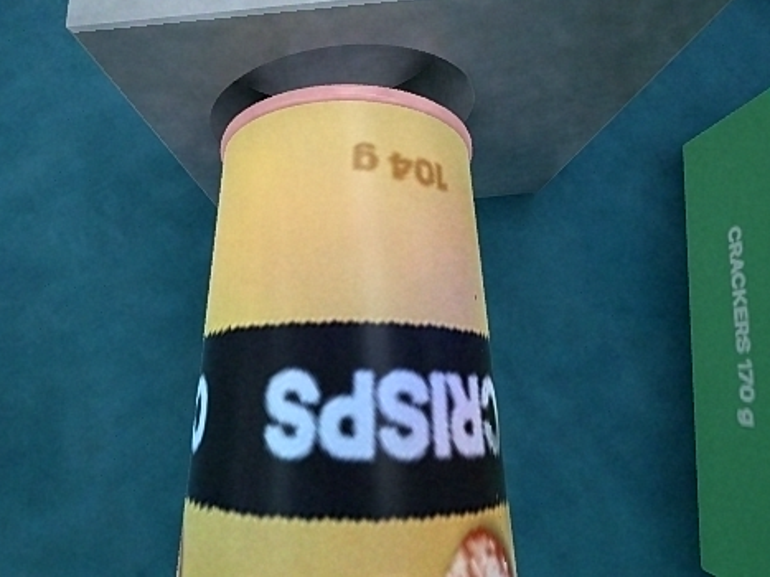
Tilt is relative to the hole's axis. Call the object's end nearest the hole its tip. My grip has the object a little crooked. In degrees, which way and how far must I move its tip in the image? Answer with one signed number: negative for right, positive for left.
5°
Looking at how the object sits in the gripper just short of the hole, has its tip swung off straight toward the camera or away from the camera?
Its tip has swung 4° away from the camera.
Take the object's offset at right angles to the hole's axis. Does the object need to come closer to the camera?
Yes.
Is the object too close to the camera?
No.
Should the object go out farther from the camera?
No
